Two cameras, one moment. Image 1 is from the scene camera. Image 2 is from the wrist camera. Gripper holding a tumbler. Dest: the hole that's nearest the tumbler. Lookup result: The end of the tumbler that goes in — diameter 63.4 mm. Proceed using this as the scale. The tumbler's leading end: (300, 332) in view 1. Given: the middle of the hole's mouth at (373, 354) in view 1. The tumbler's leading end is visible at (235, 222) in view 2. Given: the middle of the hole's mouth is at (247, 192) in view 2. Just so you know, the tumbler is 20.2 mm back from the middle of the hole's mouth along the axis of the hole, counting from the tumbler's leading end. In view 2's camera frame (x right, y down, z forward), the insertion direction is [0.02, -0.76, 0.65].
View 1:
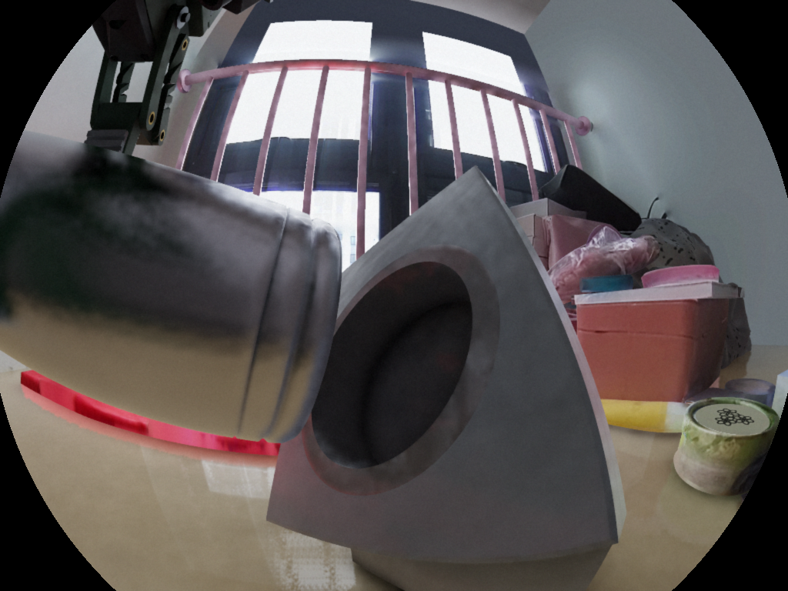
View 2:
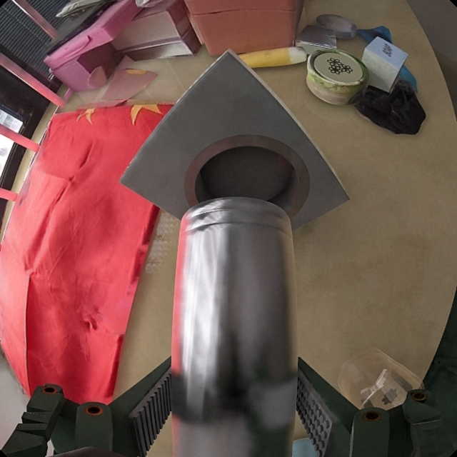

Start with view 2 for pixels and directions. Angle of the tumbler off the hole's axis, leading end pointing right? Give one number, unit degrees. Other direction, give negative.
1
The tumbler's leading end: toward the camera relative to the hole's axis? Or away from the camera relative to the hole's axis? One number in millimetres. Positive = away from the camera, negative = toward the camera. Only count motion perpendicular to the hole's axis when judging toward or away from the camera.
5.6
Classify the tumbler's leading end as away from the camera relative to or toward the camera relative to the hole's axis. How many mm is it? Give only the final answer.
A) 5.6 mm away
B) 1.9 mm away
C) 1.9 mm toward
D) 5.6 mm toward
A
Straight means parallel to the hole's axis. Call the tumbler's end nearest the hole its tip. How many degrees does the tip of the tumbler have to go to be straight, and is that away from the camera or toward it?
17°, away from the camera
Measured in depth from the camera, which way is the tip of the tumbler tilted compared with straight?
Toward the camera
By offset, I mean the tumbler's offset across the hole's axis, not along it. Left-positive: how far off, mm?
7.6 mm
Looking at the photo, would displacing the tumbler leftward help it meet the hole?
No
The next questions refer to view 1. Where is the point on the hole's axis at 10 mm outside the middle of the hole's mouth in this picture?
(347, 338)
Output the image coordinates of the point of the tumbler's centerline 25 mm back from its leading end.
(215, 309)
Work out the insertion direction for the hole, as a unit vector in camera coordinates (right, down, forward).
[0.70, 0.53, 0.47]
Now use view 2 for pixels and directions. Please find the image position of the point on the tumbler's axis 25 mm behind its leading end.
(235, 264)
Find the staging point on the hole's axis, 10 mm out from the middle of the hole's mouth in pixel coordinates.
(248, 203)
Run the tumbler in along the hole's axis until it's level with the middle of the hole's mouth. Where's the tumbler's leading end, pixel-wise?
(235, 199)
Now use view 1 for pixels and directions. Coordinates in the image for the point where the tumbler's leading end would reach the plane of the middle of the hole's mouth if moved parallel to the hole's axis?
(354, 362)
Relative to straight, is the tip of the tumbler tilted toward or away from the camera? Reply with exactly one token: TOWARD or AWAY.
TOWARD
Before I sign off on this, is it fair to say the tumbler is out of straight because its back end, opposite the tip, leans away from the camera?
Yes
